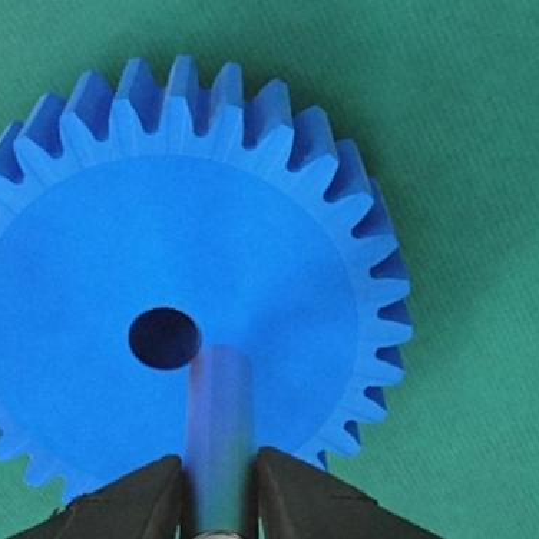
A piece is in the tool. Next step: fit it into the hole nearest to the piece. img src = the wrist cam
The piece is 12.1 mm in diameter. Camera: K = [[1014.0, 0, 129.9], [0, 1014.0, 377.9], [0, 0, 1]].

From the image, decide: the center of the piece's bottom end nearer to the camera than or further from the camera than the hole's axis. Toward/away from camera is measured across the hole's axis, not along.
Nearer
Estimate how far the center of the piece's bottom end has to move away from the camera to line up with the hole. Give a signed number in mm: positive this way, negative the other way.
1.2
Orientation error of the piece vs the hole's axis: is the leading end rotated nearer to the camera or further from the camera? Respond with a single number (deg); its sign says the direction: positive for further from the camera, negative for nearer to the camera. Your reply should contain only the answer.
-1
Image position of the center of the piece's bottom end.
[221, 370]
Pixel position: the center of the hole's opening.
[164, 339]
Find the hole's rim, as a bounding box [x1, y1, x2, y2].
[130, 308, 199, 369]
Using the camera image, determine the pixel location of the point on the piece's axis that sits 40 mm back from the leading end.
[219, 505]
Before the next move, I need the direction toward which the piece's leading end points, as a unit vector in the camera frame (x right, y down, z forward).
[0.08, -0.53, 0.84]
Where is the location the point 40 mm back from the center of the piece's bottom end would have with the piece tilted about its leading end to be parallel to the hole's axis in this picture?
[218, 500]
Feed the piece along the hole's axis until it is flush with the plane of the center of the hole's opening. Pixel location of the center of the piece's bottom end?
[221, 337]
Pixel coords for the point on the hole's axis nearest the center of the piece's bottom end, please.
[160, 372]
